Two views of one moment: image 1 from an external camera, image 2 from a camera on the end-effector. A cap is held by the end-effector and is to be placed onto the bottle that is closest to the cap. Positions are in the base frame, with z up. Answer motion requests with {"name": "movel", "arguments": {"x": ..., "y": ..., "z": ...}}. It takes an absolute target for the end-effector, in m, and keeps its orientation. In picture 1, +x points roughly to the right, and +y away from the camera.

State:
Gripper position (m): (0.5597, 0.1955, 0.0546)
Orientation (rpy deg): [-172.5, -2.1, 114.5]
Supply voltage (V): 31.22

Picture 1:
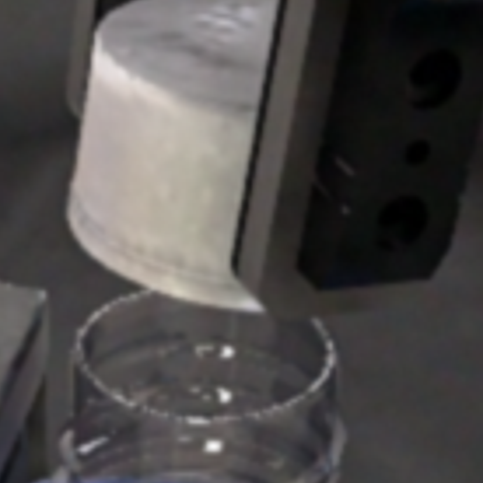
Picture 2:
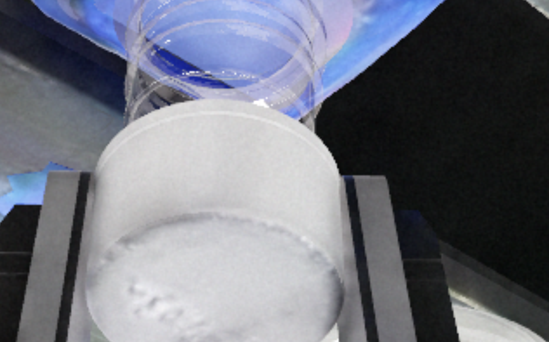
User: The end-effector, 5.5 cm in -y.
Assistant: {"name": "movel", "arguments": {"x": 0.5597, "y": 0.1405, "z": 0.0546}}
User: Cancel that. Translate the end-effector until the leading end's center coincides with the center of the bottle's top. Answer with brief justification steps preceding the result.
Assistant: Now at (0.5597, 0.1955, 0.0546)
Move by (-0.0036, -0.0013, -0.0158)
x: 0.5597 - 0.0036 = 0.5561
y: 0.1955 - 0.0013 = 0.1942
z: 0.0546 - 0.0158 = 0.0388
Answer: {"name": "movel", "arguments": {"x": 0.5561, "y": 0.1942, "z": 0.0388}}
